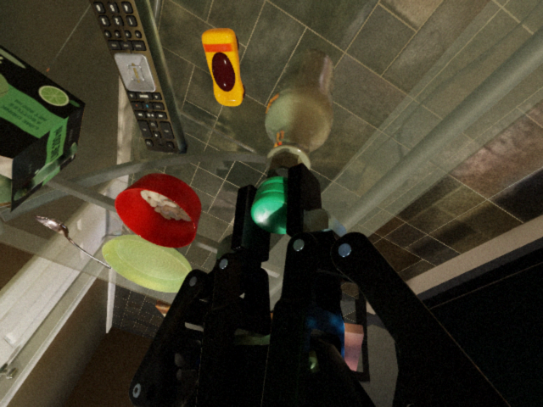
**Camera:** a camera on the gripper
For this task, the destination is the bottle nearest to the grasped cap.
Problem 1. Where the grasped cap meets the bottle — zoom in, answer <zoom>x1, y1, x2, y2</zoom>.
<zoom>230, 130, 330, 230</zoom>
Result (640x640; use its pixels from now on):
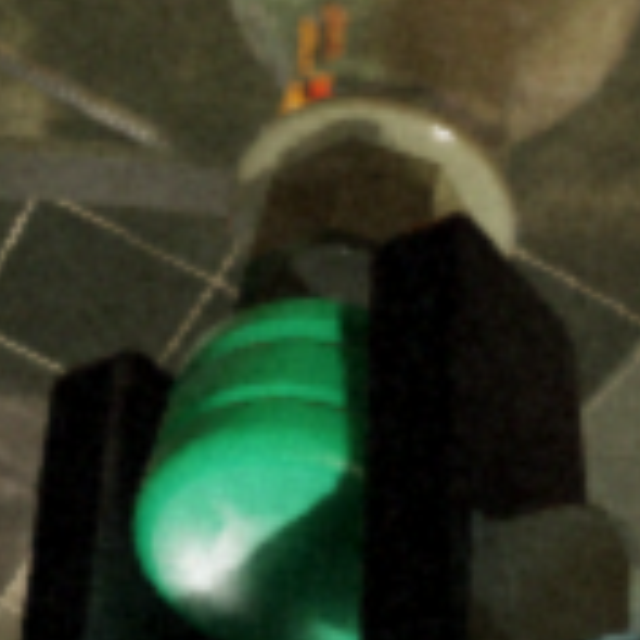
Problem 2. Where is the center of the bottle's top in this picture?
(346, 328)
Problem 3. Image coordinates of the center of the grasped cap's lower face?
(329, 418)
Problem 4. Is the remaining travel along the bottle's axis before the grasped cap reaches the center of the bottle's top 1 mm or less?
No
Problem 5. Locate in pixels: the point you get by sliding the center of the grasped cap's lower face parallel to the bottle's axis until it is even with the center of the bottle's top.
(346, 343)
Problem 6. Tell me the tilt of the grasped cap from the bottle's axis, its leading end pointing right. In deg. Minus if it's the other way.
0
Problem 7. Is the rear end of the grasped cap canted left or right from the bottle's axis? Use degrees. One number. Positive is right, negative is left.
0
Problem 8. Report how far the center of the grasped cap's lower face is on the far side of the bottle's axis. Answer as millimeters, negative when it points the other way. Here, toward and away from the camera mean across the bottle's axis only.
1.7
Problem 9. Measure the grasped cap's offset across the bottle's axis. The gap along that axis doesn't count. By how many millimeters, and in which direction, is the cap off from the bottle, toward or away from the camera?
1.7 mm away from the camera
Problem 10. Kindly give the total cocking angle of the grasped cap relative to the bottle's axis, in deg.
0
